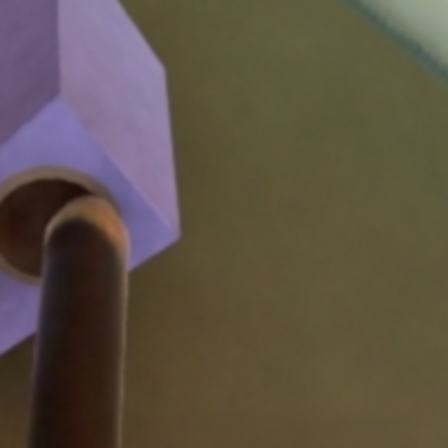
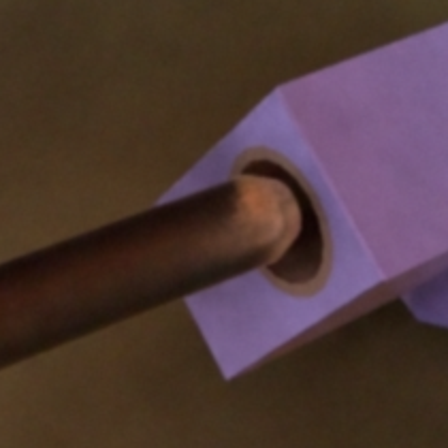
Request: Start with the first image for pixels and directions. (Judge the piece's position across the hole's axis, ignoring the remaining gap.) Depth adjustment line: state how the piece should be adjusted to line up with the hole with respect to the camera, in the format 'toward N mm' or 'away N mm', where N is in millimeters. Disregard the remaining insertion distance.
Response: away 5 mm
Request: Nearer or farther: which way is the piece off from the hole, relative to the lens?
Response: Nearer
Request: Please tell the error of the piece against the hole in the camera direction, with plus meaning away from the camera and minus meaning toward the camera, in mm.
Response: -5 mm
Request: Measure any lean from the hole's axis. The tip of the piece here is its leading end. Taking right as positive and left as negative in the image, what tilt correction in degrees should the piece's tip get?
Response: -5°
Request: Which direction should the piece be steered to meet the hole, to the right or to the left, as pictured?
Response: It should be steered to the left.
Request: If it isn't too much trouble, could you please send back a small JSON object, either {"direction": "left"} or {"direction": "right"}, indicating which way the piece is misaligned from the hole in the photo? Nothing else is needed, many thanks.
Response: {"direction": "right"}
